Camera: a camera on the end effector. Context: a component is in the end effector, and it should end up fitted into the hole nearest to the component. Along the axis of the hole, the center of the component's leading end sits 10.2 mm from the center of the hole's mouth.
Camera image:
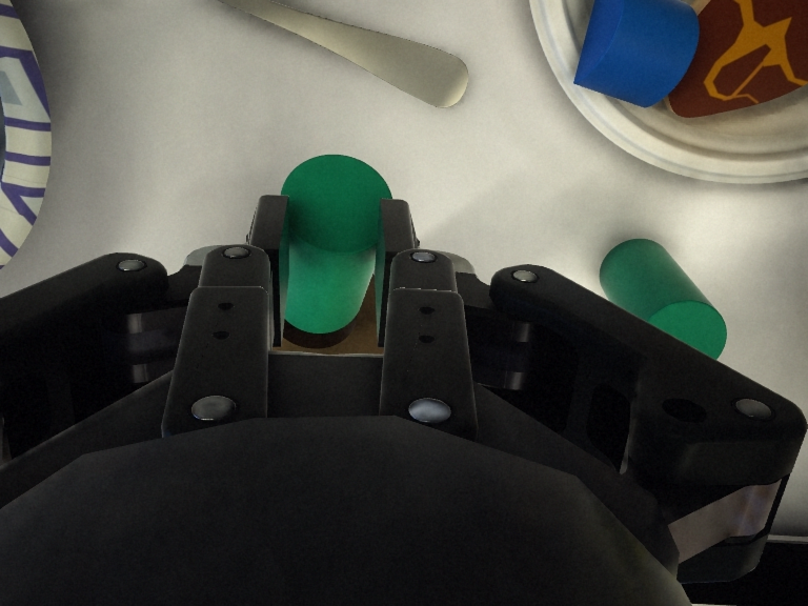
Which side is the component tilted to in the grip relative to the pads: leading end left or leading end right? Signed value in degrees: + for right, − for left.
-5
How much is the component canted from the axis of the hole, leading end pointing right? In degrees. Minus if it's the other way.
1
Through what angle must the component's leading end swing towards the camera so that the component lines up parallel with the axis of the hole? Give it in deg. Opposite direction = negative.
13
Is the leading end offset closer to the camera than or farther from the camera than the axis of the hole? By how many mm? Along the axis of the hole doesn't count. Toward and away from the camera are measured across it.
farther, 0.4 mm
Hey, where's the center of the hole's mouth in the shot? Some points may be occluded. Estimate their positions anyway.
(312,310)
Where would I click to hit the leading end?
(318,291)
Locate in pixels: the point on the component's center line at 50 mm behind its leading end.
(334,218)
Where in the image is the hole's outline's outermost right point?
(356,321)
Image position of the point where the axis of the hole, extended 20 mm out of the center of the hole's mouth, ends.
(322,274)
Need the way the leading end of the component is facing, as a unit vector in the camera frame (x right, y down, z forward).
[-0.18, 0.36, 0.91]
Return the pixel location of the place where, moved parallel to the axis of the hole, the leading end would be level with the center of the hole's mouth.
(313,309)
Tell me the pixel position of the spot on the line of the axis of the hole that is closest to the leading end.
(317,292)
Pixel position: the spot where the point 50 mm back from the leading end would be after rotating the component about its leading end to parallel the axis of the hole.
(346,186)
